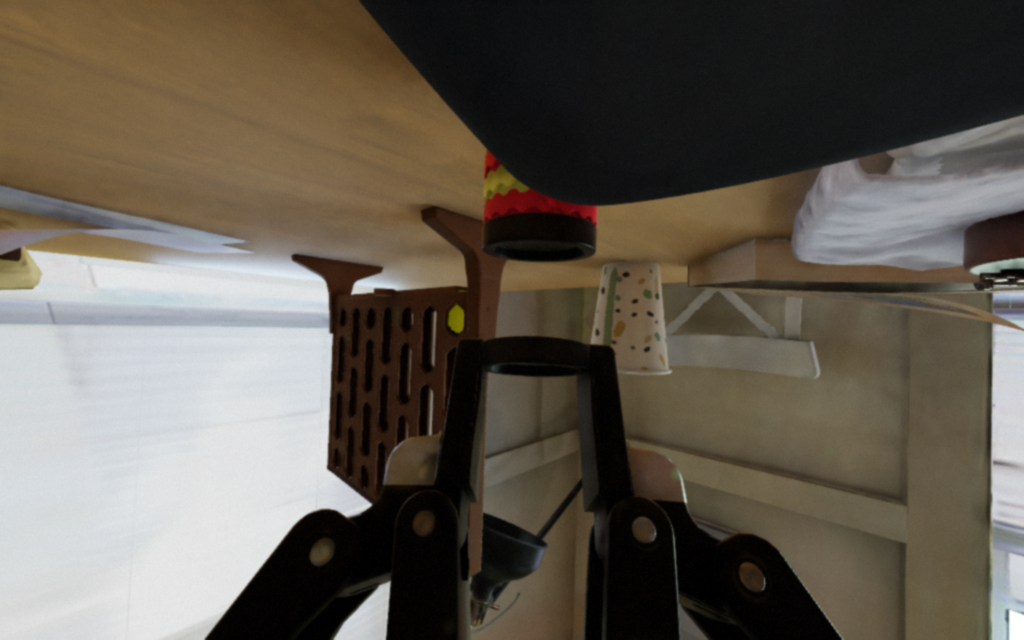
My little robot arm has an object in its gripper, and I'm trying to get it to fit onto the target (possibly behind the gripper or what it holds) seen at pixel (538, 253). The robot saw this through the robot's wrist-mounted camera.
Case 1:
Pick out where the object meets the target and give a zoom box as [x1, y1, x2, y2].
[450, 240, 660, 450]
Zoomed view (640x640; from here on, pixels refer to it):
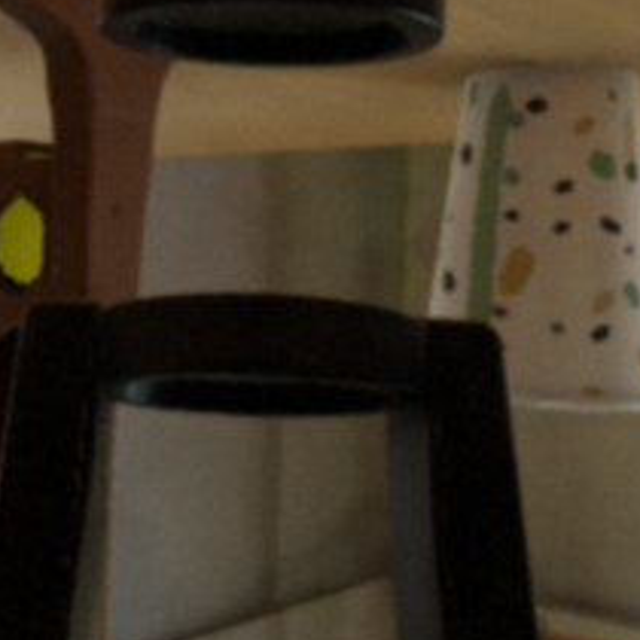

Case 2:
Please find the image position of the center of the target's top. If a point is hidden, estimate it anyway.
(268, 39)

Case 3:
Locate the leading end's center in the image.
(256, 328)

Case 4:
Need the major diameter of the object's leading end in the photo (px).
342 px

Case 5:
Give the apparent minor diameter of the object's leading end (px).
64 px

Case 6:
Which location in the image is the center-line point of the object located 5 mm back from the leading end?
(254, 383)

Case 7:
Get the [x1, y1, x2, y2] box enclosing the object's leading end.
[87, 291, 429, 356]

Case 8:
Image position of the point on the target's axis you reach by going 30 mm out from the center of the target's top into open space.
(257, 362)

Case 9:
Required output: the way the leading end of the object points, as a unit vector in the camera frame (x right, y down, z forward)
[0.04, -0.97, 0.25]

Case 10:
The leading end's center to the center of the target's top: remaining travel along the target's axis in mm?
26.8 mm

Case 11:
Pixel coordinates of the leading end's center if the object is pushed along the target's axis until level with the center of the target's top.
(266, 36)

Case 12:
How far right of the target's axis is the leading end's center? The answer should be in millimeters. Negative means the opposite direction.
-0.2

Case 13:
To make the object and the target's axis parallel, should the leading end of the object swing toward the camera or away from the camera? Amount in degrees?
Toward, 14°

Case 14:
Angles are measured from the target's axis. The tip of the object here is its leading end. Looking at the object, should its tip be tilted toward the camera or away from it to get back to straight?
toward

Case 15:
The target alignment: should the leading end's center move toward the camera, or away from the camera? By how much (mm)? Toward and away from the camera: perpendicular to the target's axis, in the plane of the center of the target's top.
Away, 1.5 mm
